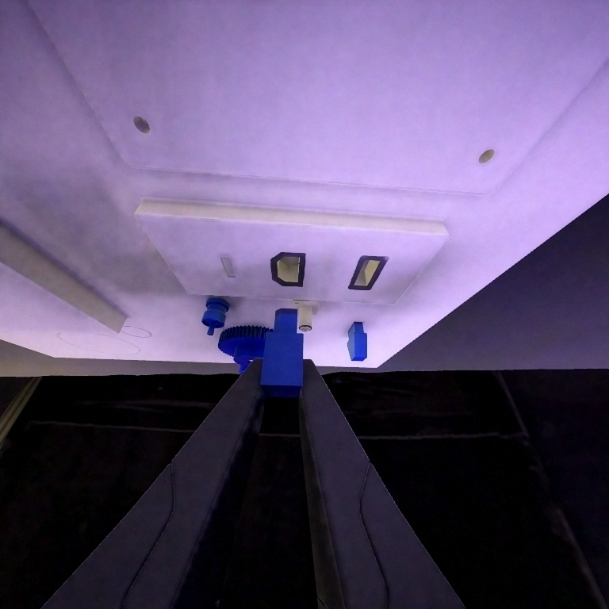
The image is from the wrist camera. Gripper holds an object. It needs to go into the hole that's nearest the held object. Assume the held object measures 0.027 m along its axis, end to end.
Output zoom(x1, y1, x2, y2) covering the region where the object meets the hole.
zoom(170, 210, 420, 460)
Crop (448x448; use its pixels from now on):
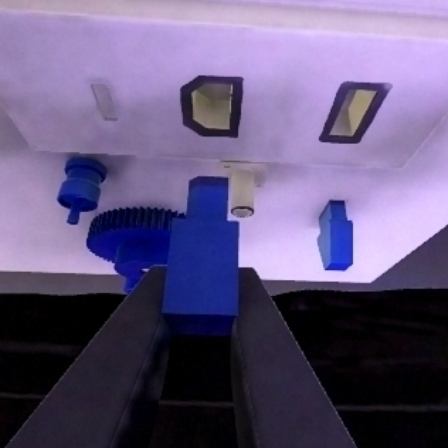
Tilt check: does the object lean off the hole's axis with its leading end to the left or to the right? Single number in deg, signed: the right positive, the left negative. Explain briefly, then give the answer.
Leading end at (208, 195)
20 mm back along its center line: (202, 288)
If it were straight, that would be at (202, 288)
The difference has a component of 0.4 px to the right
At about 5.27 px/mm, that's 0.4 / 5.27 = 0.1 mm
Its rear end leans asin(0.1 / 20) = 0° that way
=> 0
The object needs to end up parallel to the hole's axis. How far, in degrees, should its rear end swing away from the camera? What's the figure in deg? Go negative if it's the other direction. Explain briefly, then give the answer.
Leading end at (208, 195)
20 mm back along its center line: (202, 288)
If it were straight, that would be at (202, 288)
The difference has a component of 0.1 px nearer to the camera
At about 1.37 px/mm, that's 0.1 / 1.37 = 0.1 mm
Its rear end leans asin(0.1 / 20) = 0° that way
=> 0
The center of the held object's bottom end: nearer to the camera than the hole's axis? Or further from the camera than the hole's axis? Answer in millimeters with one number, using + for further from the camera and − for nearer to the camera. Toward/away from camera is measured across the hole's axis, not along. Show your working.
Leading end at (208, 195), hole at (211, 109)
Gap along the axis ≈ 26.4 mm
Pushed straight in, it lands at (214, 104)
Its miss has a component of 5.2 px nearer to the camera
Scale that way ≈ 2.6 px/mm
Offset = 5.2 / 2.6 = 2.0 mm
=> -2.0
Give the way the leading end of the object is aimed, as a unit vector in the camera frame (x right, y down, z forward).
[0.01, -0.85, 0.53]
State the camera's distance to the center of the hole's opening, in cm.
9.9 cm
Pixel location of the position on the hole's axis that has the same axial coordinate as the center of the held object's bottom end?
(205, 199)
